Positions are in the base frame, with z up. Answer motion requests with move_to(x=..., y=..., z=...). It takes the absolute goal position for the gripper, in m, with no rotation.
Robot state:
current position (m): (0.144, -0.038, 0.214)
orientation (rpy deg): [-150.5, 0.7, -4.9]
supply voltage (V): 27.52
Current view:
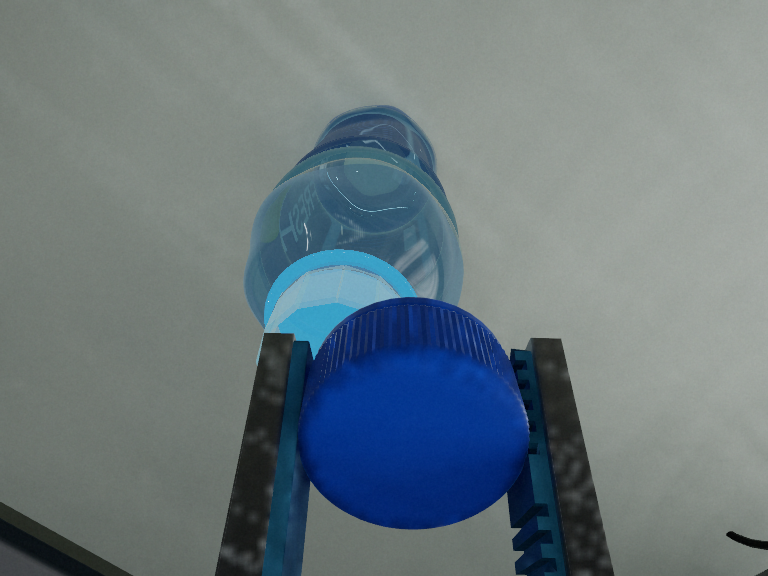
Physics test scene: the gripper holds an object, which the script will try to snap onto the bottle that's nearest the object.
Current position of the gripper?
(0.144, -0.038, 0.214)
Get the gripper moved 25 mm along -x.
move_to(x=0.119, y=-0.038, z=0.214)
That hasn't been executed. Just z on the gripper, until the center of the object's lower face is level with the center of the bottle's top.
move_to(x=0.144, y=-0.038, z=0.205)
